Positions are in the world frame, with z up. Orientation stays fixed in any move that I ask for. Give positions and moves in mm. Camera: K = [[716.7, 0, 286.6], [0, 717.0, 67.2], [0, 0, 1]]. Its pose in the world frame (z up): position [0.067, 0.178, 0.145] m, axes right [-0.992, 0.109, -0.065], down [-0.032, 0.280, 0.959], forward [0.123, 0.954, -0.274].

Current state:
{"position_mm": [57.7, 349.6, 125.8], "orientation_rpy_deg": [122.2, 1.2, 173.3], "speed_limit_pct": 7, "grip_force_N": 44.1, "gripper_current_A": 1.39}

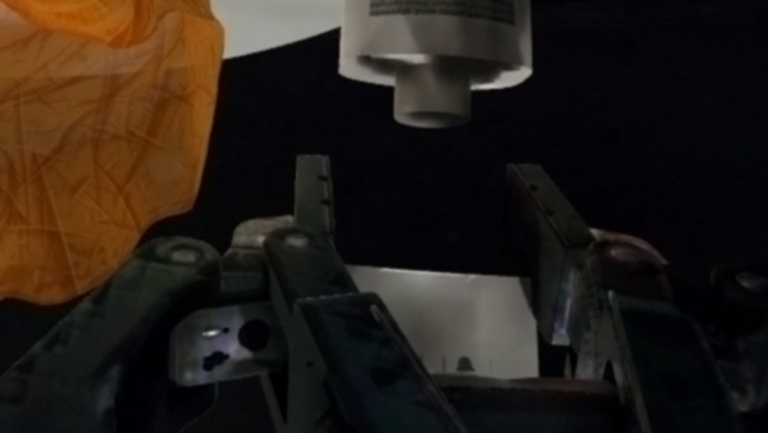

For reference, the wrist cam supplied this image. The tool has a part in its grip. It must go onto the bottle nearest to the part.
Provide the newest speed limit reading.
7%
